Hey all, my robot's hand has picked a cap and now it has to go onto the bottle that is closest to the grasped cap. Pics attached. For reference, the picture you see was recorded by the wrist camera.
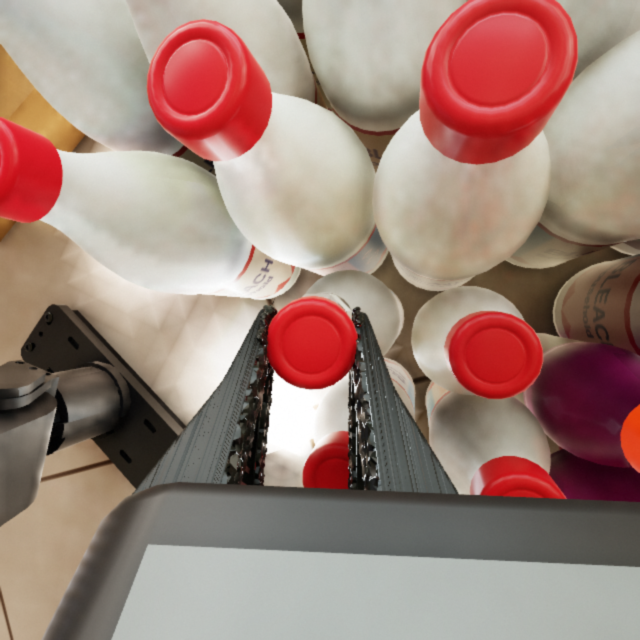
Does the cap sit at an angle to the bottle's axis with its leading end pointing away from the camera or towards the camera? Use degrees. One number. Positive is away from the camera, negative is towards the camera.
13
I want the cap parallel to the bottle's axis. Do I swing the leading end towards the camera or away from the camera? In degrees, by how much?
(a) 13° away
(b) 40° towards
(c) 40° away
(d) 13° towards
d
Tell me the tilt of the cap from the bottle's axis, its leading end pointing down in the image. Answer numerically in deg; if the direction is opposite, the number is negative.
-6
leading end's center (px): (312, 338)
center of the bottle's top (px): (317, 323)
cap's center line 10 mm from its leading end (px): (311, 343)
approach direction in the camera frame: [0.25, -0.02, 0.97]
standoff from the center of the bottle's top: 10.8 mm
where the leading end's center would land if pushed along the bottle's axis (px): (320, 336)
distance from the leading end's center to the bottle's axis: 4.9 mm
